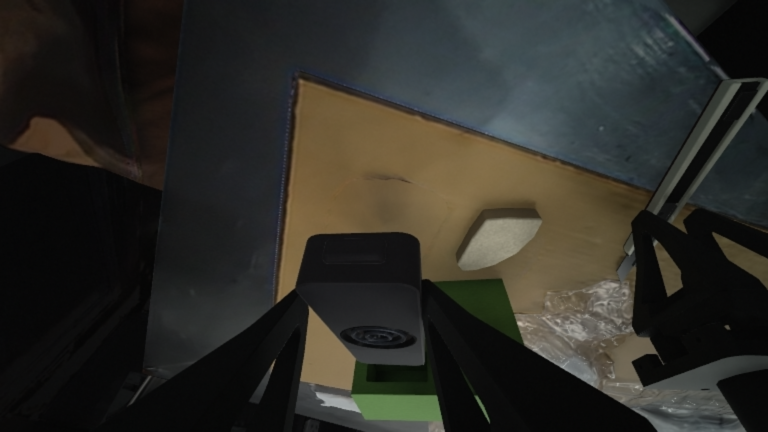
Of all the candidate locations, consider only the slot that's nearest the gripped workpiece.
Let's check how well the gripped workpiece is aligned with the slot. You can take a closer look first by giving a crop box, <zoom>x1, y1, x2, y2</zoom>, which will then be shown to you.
<zoom>260, 120, 560, 420</zoom>
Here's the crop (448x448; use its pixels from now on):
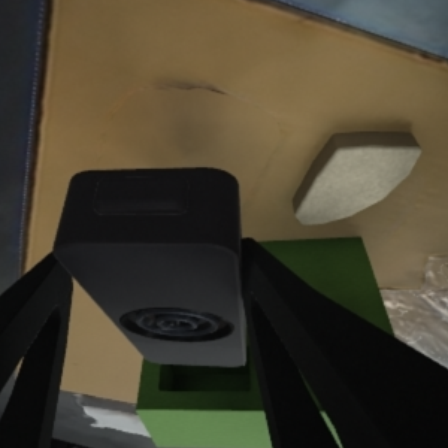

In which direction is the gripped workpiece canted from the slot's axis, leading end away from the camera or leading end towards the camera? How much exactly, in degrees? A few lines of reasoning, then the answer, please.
If it were straight, the gripped workpiece would be seen about 27° from end-on
It's seen about 14° from end-on
Its rear end leans 27 - 14 = 13° towards the camera, so its leading end points away from the camera
So: 13° away

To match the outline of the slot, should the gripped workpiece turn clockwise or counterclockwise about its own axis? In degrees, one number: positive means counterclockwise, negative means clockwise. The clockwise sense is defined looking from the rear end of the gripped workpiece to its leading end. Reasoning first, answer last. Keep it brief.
Across its leading end, its midline runs from (158, 340) to (238, 343)
Matched to the slot, that would run from (157, 342) to (238, 342)
So it's rolled about 2° clockwise
So: 2

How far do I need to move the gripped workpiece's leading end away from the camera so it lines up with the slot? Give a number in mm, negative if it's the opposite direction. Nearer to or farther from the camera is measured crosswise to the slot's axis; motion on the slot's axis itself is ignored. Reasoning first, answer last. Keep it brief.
Leading end at (197, 342), slot at (204, 367)
Gap along the axis ≈ 30.0 mm
Pushed straight in, it lands at (205, 371)
Its miss has a component of 3.4 px towards the camera
Scale that way ≈ 2.03 px/mm
Offset = 3.4 / 2.03 = 1.7 mm
So: 1.7
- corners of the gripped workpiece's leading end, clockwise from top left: (160, 318), (238, 320), (238, 367), (155, 364)
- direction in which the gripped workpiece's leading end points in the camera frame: [0.13, 0.61, 0.78]
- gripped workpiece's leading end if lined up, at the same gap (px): (196, 338)
